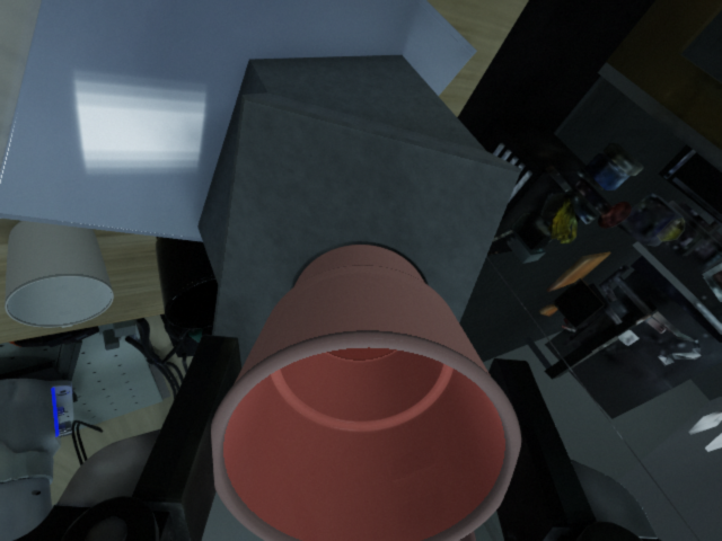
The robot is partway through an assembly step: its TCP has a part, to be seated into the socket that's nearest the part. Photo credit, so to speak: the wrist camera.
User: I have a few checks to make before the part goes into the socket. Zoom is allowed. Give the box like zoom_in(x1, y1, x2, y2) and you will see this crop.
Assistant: zoom_in(120, 91, 570, 541)
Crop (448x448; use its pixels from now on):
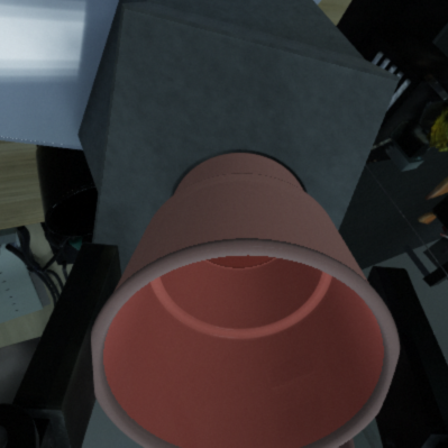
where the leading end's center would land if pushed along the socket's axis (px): [239, 210]
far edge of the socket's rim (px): [239, 276]
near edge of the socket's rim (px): [238, 149]
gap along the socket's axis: 2.8 mm
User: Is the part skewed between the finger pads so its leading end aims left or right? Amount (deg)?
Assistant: 0°
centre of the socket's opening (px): [238, 217]
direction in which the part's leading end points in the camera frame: [-0.02, -0.41, 0.91]
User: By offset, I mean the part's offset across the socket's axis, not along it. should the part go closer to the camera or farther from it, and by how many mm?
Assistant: farther from the camera, 2.7 mm
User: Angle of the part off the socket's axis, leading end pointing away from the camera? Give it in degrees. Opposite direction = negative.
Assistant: 0
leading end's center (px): [239, 214]
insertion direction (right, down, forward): [-0.01, -0.41, 0.91]
